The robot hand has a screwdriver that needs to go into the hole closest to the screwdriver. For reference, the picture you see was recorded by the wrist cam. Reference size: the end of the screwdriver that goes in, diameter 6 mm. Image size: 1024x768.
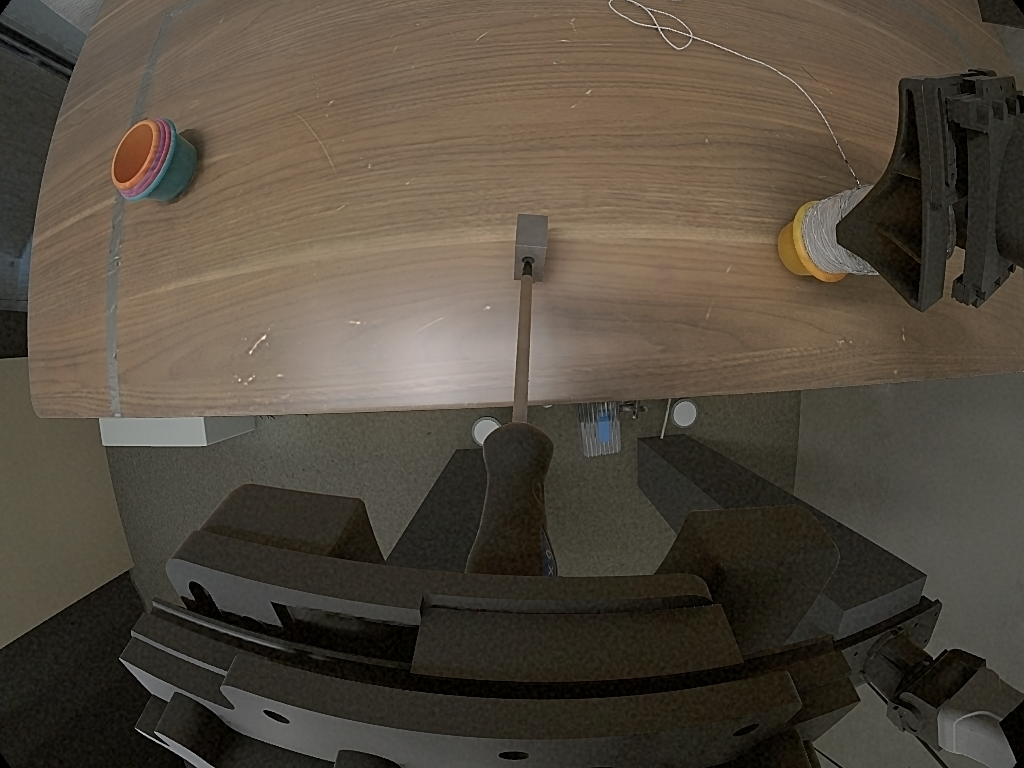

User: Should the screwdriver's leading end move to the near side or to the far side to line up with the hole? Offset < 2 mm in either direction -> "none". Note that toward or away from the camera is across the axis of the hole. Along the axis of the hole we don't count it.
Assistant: none

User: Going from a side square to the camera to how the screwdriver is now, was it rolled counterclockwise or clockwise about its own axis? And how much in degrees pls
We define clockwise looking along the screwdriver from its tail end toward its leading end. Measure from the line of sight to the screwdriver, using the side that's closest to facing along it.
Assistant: Can't tell exactly from this view: probably between 17° clockwise and 18° counterclockwise. I'd look again from closer, or from another side.

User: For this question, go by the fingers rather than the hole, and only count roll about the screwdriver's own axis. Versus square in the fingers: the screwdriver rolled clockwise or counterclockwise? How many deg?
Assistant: Can't tell exactly from this view: probably between 41° clockwise and 6° clockwise. I'd look again from closer, or from another side.

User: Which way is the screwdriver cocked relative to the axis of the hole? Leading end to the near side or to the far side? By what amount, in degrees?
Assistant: far side, 10°

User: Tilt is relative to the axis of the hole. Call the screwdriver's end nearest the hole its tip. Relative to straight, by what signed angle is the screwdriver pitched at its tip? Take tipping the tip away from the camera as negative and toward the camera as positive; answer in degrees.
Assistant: -10°
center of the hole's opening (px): [528, 260]
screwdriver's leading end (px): [527, 261]
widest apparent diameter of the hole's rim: 12 px
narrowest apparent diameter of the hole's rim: 7 px
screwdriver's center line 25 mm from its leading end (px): [525, 293]
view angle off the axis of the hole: 52°
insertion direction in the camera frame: [0.06, -0.93, 0.37]

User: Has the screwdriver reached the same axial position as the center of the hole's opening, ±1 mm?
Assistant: yes
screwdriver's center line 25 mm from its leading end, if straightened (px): [525, 298]
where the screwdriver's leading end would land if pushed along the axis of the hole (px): [527, 261]
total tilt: 10°
